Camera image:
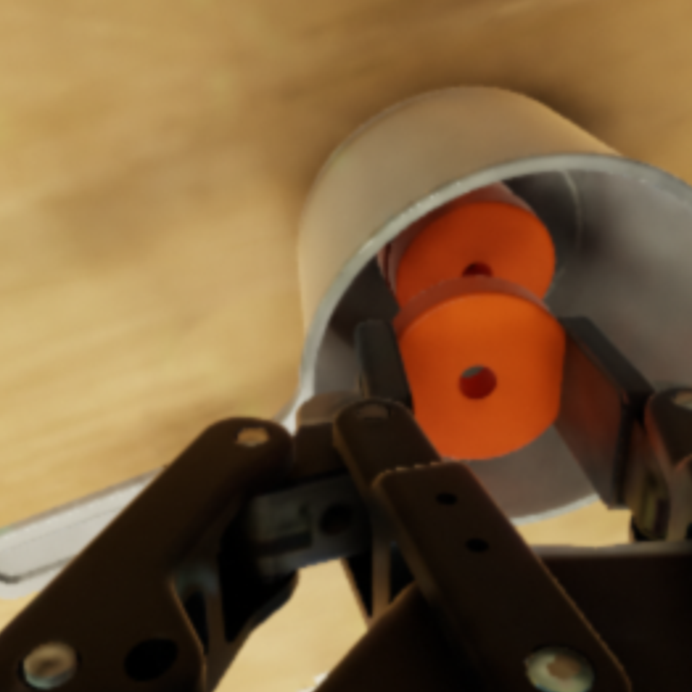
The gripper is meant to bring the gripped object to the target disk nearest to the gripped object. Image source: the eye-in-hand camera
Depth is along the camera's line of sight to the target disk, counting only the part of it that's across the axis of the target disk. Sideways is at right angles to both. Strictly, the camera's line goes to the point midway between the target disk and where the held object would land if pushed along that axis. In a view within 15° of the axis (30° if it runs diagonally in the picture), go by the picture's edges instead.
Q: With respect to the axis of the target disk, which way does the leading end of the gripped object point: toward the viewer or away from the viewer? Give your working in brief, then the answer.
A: If it were straight, the gripped object would be seen about 39° from end-on
It's seen about 28° from end-on
Its tail end leans 39 - 28 = 11° toward the viewer, so its leading end points away from the viewer
Answer: Away

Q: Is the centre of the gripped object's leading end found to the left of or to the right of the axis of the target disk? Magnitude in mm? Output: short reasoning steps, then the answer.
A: Leading end at (468, 358), target disk at (476, 277)
Gap along the axis ≈ 25.0 mm
Pushed straight on, it lands at (438, 296)
Its miss has a component of 42.8 px to the left
Scale that way ≈ 4.48 px/mm
Offset = 42.8 / 4.48 = 9.6 mm
Answer: Left, 9.6 mm
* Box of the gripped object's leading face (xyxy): [379, 274, 559, 436]
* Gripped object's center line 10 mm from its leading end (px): (479, 381)
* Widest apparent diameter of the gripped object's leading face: 184 px
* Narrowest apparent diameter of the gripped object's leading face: 159 px
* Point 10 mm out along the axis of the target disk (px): (489, 299)
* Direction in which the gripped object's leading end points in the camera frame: [0.01, -0.41, 0.91]
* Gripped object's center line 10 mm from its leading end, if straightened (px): (483, 388)
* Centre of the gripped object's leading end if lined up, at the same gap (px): (511, 337)
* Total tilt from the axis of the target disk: 11°
